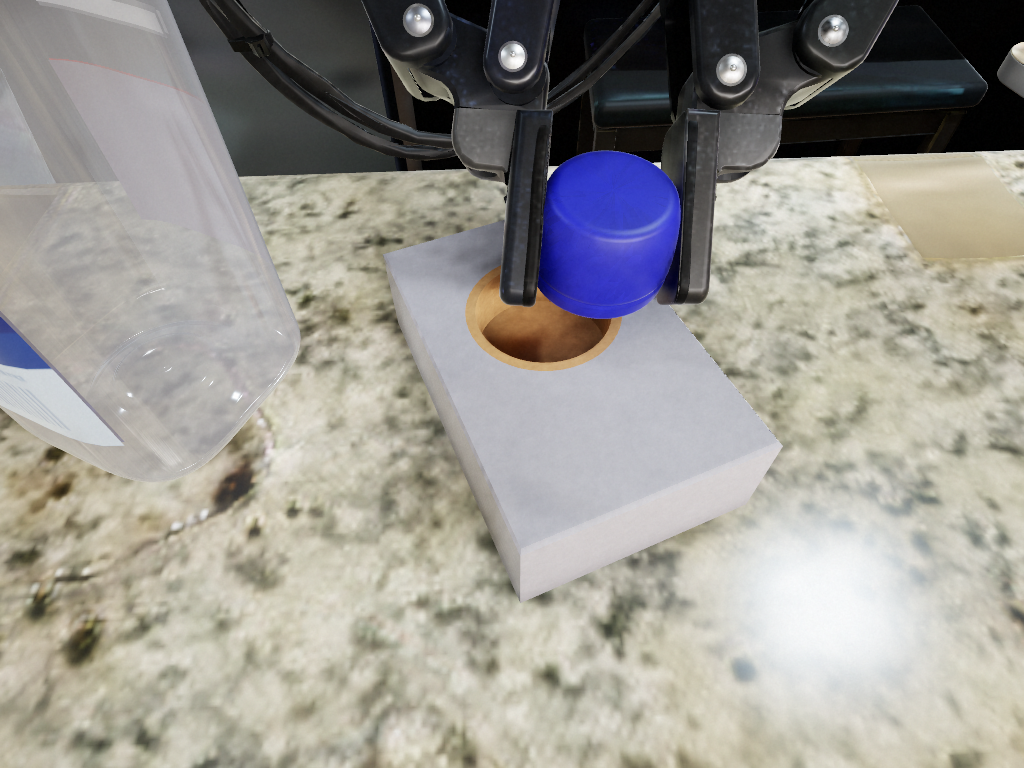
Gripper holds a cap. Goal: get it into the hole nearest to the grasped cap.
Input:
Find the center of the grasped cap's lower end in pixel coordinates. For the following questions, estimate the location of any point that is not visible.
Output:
[596, 270]
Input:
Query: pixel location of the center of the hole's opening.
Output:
[543, 309]
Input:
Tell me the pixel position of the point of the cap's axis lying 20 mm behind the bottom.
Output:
[609, 204]
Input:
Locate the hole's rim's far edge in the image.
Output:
[549, 262]
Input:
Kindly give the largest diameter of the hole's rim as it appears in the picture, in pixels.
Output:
136 px
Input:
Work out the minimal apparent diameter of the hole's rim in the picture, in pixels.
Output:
99 px
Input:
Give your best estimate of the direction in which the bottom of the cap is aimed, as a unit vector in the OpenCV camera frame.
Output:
[-0.02, 0.52, 0.86]
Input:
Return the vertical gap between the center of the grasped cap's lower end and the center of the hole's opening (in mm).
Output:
10.4 mm
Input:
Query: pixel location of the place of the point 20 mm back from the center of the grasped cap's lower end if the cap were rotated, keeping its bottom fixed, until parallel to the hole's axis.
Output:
[605, 197]
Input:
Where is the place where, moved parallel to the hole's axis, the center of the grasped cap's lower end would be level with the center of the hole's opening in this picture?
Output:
[591, 302]
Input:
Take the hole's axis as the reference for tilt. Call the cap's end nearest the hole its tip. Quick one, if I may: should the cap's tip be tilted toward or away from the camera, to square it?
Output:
Toward
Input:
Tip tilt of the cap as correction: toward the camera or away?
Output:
As correction, the tip should be tilted 5.6° toward the camera.
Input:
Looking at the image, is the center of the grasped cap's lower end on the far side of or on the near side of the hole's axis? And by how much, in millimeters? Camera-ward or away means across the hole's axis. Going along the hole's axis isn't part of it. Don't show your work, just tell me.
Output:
Far side, 3.6 mm
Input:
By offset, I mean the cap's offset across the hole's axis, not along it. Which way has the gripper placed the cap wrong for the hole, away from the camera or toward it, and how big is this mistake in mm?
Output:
Away from the camera, 3.6 mm.
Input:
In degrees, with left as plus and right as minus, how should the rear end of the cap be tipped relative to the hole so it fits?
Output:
+2.2°
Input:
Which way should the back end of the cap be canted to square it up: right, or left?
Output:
It should be canted left.
